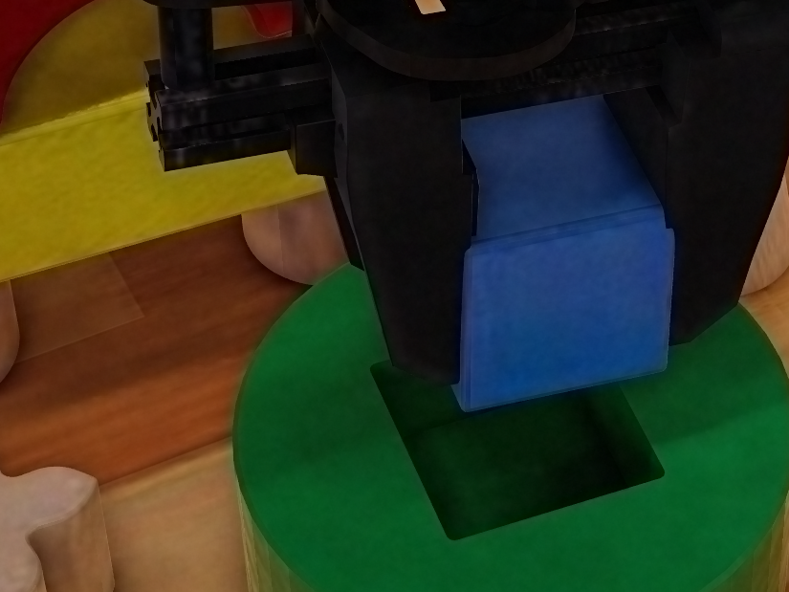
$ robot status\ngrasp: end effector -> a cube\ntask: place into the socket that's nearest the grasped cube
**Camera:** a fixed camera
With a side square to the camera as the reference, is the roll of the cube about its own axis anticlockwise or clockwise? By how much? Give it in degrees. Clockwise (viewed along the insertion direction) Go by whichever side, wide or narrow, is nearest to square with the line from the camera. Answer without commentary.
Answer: Anticlockwise, 19°
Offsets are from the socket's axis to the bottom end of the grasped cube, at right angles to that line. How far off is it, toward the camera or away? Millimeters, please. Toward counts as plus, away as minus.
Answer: -5 mm
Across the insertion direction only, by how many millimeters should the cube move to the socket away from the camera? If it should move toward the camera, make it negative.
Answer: -5 mm
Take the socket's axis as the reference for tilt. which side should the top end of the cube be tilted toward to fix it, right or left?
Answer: left
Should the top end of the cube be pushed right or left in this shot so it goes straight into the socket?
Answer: Left.
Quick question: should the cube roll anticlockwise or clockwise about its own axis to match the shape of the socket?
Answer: Anticlockwise
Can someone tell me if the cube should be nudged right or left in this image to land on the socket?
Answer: It should be nudged left.
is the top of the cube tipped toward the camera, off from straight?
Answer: no
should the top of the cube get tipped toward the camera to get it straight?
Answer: yes
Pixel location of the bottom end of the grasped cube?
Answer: (530, 320)
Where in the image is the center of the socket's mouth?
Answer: (515, 419)
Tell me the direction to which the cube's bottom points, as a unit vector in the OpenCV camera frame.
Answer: [-0.02, 0.76, 0.65]
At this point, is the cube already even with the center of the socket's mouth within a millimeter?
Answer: No
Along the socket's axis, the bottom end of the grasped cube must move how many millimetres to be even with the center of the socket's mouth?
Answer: 14 mm
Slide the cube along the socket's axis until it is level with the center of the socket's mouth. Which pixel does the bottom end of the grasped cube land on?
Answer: (530, 389)
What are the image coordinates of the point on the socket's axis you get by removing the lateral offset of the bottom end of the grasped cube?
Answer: (514, 351)
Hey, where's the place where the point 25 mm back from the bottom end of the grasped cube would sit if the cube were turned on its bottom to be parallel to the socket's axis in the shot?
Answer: (529, 191)
